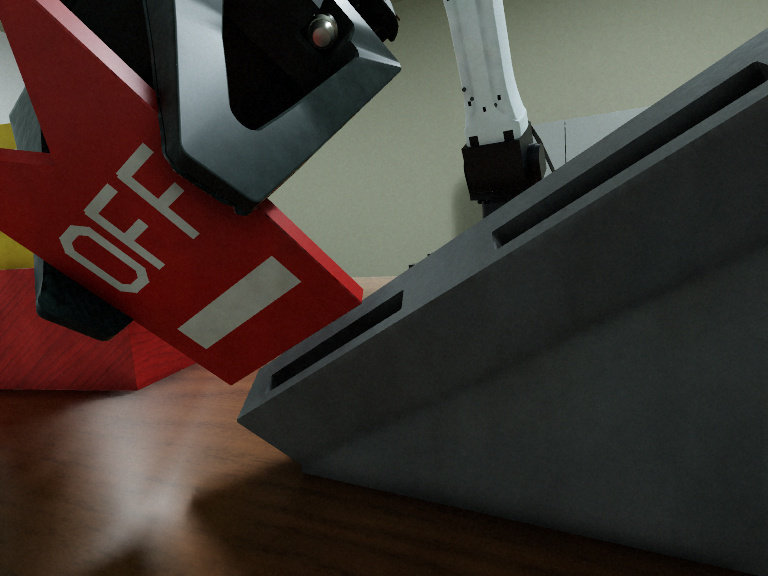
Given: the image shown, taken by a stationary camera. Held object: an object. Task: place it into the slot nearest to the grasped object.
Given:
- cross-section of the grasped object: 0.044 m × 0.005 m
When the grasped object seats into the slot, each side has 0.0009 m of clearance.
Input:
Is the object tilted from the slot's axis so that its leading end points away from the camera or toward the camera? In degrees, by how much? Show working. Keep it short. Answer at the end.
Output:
If it were straight, the object would be seen about 72° from end-on
It's seen about 68° from end-on
Its rear end leans 72 - 68 = 4° toward the camera, so its leading end points away from the camera
Answer: away, 4°
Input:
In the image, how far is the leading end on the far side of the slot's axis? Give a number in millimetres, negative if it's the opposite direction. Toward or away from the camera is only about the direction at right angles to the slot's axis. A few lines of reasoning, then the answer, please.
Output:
Leading end at (293, 341), slot at (328, 346)
Gap along the axis ≈ 6.4 mm
Pushed straight in, it lands at (312, 357)
Its miss has a component of 5.1 px away from the camera
Scale that way ≈ 1.57 px/mm
Offset = 5.1 / 1.57 = 3.2 mm
Answer: 3.2
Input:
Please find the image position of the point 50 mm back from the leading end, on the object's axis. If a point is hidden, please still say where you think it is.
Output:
(95, 185)
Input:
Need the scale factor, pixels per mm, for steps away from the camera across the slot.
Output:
1.6
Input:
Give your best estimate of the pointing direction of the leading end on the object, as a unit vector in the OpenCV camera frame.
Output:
[0.64, 0.63, 0.45]
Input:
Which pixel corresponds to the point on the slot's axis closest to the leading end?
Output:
(308, 329)
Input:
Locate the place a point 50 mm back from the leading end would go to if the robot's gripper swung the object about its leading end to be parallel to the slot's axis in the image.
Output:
(98, 186)
